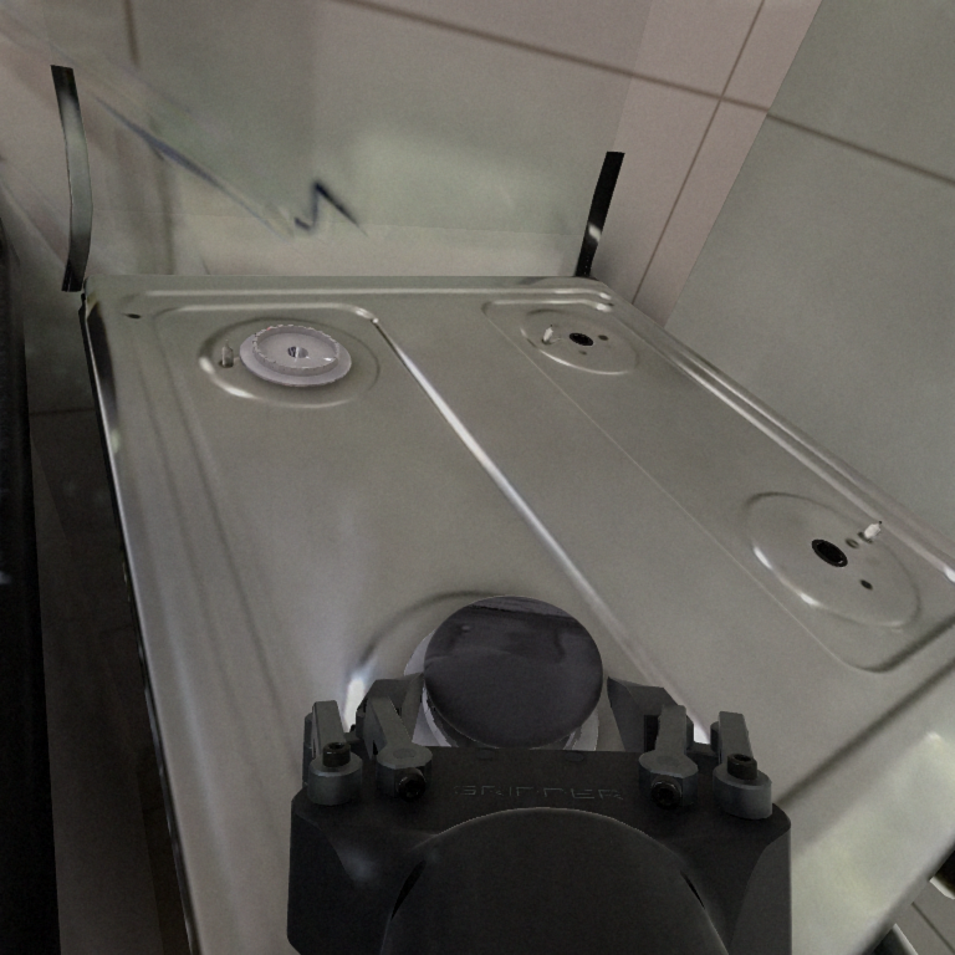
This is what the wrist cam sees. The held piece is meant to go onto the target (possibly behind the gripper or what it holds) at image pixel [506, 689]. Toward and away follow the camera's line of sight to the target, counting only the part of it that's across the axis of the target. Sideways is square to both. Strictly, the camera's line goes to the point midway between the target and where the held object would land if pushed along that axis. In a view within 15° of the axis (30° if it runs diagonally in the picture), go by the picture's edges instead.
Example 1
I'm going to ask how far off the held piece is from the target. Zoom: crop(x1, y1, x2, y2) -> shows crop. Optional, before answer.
crop(390, 490, 720, 820)
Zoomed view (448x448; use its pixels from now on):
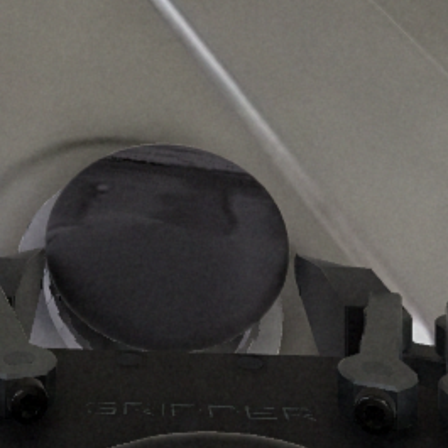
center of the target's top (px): (158, 271)
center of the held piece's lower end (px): (166, 240)
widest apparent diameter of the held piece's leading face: 244 px
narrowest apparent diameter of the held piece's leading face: 200 px
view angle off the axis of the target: 33 degrees
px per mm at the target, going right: 3.5
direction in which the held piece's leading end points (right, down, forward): [0.01, 0.85, 0.52]
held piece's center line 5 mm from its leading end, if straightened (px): (171, 231)
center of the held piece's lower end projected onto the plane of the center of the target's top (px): (156, 259)

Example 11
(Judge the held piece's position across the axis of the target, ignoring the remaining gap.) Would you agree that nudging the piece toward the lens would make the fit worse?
No

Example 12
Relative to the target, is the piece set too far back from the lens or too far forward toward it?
Too far back from the lens, 3.1 mm.

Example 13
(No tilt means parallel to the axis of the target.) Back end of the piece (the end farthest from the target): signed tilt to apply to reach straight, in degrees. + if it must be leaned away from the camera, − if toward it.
-2°

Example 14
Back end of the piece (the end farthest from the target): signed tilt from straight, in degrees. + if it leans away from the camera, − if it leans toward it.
2°

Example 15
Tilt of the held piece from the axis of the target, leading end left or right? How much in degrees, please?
right, 16 degrees

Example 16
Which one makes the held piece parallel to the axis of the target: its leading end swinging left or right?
left
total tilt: 16 degrees
